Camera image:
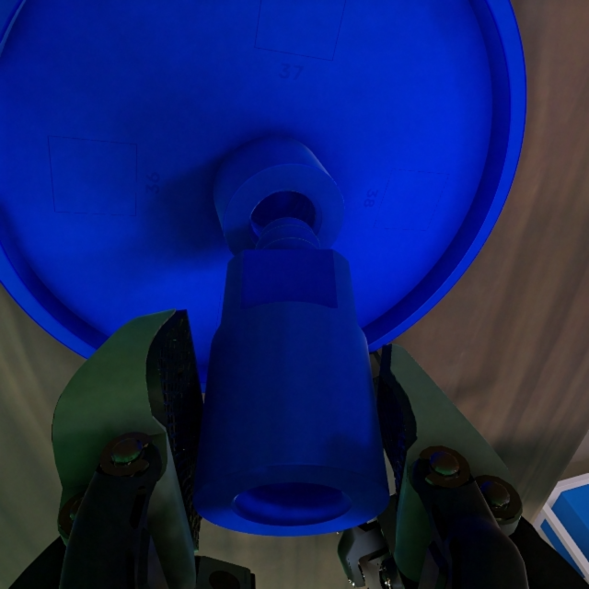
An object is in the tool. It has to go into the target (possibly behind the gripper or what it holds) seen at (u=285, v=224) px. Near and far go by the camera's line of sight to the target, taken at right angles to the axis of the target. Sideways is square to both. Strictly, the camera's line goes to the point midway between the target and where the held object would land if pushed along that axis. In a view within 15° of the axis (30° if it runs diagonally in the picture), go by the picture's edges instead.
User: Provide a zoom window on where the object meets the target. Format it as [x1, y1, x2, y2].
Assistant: [160, 120, 450, 410]
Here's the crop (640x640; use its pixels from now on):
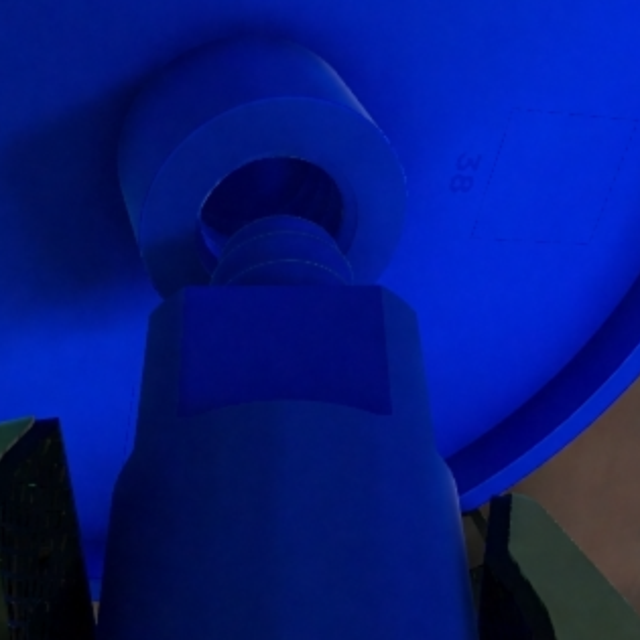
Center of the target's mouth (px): [277, 229]
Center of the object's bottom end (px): [281, 254]
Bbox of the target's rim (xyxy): [196, 154, 355, 298]
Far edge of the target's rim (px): [306, 289]
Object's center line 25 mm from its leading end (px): [283, 370]
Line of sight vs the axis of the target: 33°
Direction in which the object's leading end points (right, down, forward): [-0.02, -0.74, 0.68]
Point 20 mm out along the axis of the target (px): [311, 297]
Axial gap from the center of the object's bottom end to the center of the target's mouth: 4 mm
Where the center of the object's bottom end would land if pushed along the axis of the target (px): [275, 241]
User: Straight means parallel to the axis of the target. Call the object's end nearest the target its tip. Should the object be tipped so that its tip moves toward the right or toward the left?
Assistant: Its tip should move toward the left.
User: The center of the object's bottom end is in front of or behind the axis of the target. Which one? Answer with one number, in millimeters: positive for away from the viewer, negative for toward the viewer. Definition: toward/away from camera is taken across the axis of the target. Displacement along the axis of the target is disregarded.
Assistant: 2
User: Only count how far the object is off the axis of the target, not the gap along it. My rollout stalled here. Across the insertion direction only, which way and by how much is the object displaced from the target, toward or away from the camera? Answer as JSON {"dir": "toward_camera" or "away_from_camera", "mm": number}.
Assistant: {"dir": "away_from_camera", "mm": 2}
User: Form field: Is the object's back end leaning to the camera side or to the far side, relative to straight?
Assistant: The back end leans 3° to the far side.
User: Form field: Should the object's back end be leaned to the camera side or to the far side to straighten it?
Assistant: The back end should be leaned 3° to the camera side.
